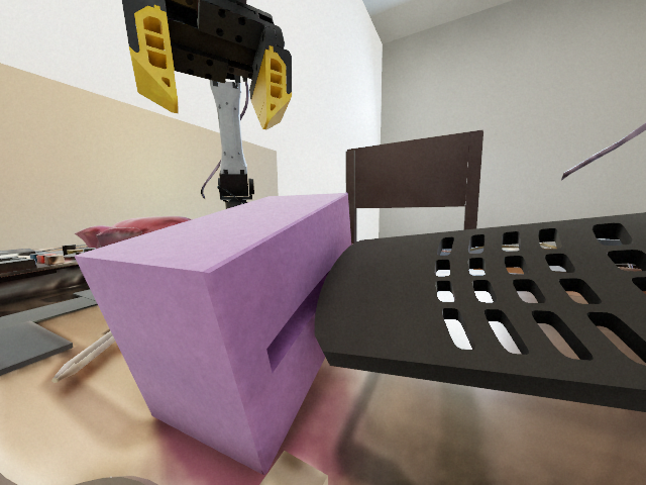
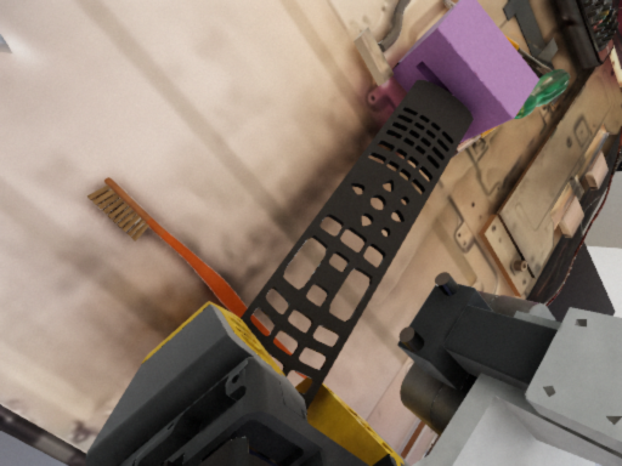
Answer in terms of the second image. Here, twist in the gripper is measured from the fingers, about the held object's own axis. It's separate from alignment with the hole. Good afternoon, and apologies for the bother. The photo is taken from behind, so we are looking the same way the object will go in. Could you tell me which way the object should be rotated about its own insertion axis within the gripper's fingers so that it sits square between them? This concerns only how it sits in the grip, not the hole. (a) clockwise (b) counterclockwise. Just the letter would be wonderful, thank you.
a
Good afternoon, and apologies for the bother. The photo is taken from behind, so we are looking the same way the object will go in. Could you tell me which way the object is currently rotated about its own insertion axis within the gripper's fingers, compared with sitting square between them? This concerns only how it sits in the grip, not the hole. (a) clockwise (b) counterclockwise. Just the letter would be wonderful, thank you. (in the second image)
b
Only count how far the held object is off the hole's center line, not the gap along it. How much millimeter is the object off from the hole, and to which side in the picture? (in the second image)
5.9 mm to the right
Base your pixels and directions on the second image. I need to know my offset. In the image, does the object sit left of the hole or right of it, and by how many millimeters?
Right of it, 5.9 mm
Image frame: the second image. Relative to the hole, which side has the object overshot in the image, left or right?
Right
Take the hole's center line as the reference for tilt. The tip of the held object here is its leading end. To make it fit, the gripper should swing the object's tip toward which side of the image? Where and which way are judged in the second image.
Right
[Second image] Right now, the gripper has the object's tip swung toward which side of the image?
Left
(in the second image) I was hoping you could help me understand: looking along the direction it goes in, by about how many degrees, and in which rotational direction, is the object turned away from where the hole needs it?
14° counterclockwise
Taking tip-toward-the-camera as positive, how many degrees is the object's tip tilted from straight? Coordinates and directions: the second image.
-7 degrees
